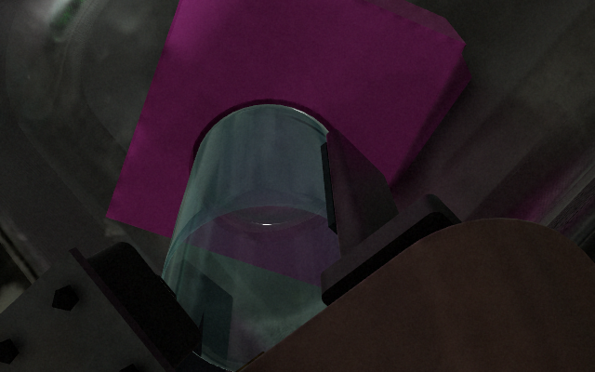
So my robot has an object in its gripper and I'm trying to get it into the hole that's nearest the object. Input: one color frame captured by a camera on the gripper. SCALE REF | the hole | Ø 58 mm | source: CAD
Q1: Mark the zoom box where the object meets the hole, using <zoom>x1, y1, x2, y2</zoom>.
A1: <zoom>80, 0, 420, 340</zoom>
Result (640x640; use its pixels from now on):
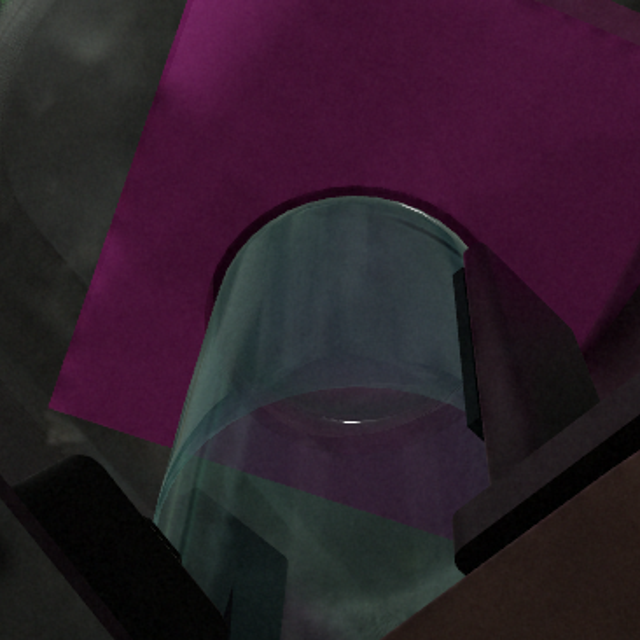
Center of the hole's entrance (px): (356,327)
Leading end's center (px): (355,318)
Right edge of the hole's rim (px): (508,329)
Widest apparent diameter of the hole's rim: 303 px
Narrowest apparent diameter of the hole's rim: 266 px
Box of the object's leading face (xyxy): [220, 192, 489, 431]
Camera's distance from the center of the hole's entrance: 25.0 cm
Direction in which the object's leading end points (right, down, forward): [-0.04, -0.49, 0.87]
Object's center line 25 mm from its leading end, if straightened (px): (354,386)
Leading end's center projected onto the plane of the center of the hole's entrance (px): (355,301)

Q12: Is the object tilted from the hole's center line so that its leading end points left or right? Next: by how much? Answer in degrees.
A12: 0.6° left

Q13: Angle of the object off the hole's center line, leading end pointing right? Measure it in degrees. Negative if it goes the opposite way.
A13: -0.6

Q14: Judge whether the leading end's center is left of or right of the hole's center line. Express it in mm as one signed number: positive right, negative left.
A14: 0

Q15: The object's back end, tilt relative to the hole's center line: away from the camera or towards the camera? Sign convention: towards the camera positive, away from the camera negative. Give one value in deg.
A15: -0.2

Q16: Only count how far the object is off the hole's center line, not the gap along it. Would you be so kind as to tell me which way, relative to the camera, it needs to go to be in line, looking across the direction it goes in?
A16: Away from the camera

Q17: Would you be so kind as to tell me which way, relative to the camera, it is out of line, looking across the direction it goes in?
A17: Toward the camera
